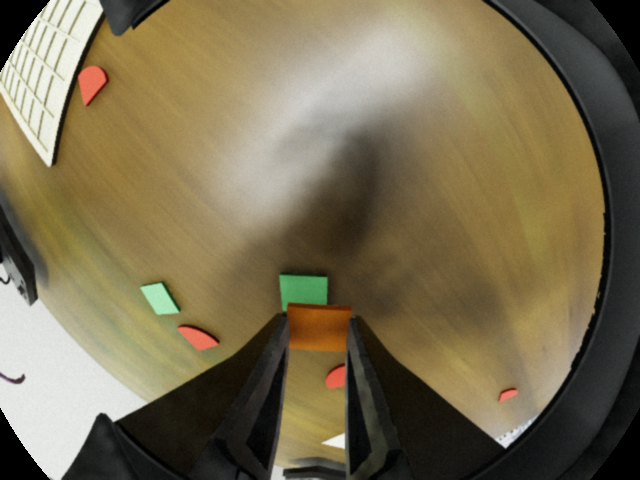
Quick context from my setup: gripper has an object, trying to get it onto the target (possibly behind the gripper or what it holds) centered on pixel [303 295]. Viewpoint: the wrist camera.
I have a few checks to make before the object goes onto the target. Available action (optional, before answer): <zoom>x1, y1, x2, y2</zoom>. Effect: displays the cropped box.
<zoom>240, 210, 410, 380</zoom>
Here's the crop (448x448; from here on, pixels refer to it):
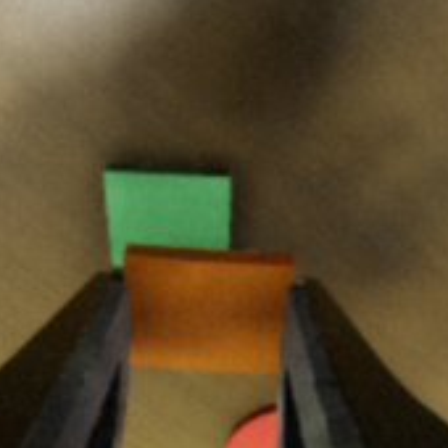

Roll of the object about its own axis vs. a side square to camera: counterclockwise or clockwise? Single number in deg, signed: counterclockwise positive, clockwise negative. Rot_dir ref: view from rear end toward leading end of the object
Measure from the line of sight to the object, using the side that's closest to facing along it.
+2

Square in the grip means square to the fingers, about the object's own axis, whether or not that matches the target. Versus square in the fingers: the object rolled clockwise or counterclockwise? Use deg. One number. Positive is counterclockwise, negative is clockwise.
0

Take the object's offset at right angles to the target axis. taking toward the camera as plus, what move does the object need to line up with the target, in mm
-9.0 mm

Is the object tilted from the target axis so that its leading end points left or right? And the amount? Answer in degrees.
Left, 1°

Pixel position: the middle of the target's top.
(167, 225)

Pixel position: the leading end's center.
(207, 306)

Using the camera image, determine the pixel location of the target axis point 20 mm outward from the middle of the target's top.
(154, 293)

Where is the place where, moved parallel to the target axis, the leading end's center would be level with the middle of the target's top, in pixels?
(218, 196)

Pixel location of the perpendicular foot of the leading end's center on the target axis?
(146, 335)
